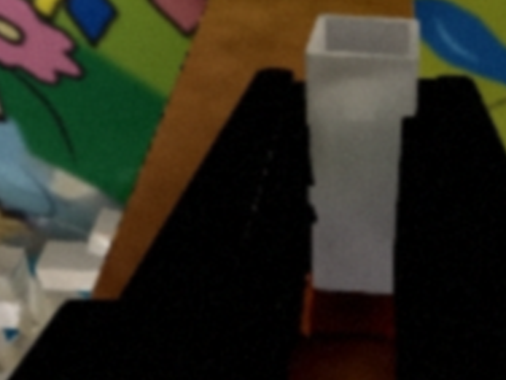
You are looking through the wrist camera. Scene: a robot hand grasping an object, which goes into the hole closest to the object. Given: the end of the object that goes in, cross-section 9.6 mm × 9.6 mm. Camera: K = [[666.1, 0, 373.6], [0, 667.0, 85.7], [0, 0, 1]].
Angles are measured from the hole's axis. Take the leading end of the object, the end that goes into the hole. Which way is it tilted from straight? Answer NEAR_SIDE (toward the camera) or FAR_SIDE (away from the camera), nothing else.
NEAR_SIDE

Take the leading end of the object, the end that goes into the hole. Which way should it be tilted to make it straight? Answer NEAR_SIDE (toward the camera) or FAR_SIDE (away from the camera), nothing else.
FAR_SIDE

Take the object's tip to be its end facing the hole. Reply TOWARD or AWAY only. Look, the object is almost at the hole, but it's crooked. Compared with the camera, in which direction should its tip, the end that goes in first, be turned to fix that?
AWAY

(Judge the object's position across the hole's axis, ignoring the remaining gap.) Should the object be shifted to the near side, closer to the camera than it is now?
Yes

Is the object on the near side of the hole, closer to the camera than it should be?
No

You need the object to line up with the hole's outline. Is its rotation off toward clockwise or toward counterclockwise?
It's off toward clockwise.

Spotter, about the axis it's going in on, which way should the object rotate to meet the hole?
Counterclockwise
